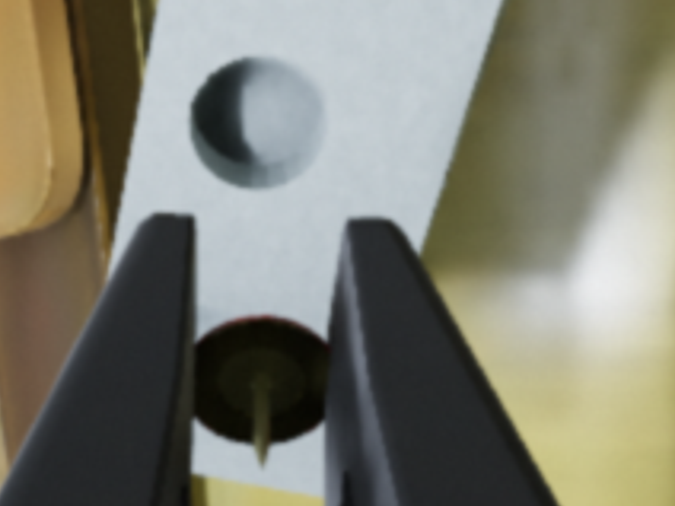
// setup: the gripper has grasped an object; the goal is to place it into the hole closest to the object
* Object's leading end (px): [260, 362]
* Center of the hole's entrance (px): [258, 124]
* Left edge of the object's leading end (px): [187, 365]
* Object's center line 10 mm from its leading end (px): [261, 459]
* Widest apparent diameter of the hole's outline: 139 px
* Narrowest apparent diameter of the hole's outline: 133 px
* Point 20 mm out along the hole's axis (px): [261, 209]
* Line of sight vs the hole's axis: 19°
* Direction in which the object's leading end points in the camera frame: [0.04, -0.61, 0.79]
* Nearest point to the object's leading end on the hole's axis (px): [265, 287]
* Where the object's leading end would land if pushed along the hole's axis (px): [254, 185]

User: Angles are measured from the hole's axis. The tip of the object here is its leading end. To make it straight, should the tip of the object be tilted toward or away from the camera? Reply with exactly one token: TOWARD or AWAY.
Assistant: AWAY

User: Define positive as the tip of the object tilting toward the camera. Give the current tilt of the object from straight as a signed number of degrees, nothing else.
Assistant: 8

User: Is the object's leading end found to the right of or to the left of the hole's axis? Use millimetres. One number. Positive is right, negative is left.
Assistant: -0.5

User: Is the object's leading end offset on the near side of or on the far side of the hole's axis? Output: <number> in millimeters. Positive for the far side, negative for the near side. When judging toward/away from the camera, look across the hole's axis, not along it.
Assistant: 5.8

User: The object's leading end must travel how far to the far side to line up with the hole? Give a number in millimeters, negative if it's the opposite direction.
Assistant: -5.8
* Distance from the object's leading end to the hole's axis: 5.8 mm
